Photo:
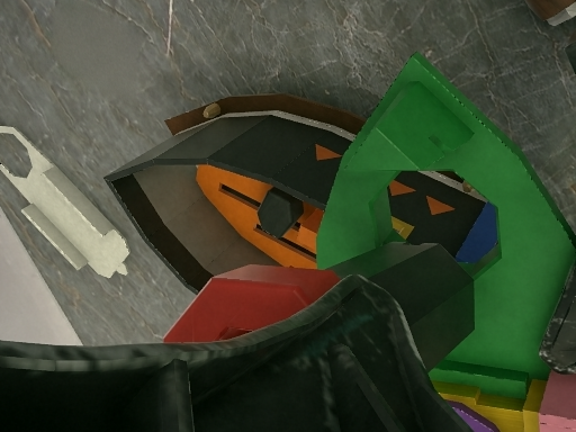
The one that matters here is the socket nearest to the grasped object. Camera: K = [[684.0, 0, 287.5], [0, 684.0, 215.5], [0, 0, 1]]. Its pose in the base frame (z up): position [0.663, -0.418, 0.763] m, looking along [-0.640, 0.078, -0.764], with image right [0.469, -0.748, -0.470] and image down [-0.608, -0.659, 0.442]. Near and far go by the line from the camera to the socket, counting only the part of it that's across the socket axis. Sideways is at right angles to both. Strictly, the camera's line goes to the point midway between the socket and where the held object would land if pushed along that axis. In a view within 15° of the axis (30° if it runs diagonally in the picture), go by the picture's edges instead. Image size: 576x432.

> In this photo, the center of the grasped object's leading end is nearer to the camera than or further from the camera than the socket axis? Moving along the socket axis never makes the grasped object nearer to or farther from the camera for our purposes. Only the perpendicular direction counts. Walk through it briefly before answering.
Leading end at [420, 297], socket at [433, 229]
Gap along the axis ≈ 12.7 mm
Pushed straight in, it lands at [431, 279]
Its miss has a component of 42.7 px further from the camera
Scale that way ≈ 2.25 px/mm
Offset = 42.7 / 2.25 = 19.0 mm
Final answer: Further
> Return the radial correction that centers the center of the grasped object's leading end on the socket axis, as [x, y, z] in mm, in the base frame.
[16.8, 12.6, 0.0]
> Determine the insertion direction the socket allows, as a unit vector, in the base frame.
[0.00, 0.00, -1.00]
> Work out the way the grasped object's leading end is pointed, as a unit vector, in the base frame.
[-0.22, -0.24, -0.95]
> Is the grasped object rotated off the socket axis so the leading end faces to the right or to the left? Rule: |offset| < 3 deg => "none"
Right
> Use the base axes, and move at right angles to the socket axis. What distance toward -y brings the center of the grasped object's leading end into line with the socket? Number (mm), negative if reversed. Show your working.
Move to the right ≈ -9.0 mm, along [0.20, -0.98, 0.00]
Move further from the camera ≈ -19.0 mm, along [-0.98, -0.20, 0.00]
y: -9.0 × -0.98 + -19.0 × -0.2 = 12.6 mm
Final answer: -12.6
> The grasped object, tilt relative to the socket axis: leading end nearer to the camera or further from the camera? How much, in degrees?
Further, 16 deg
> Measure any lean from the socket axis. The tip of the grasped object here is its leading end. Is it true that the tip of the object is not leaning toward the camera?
Yes
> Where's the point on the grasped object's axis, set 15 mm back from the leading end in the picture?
[404, 307]
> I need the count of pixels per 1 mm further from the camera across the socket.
2.3
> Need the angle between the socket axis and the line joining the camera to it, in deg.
33 deg
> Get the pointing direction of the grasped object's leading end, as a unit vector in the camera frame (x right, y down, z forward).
[0.52, -0.13, 0.85]
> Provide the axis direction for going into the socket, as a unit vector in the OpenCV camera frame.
[0.47, -0.44, 0.76]
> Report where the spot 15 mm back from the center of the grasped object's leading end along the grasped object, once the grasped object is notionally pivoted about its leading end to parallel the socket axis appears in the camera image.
[406, 320]
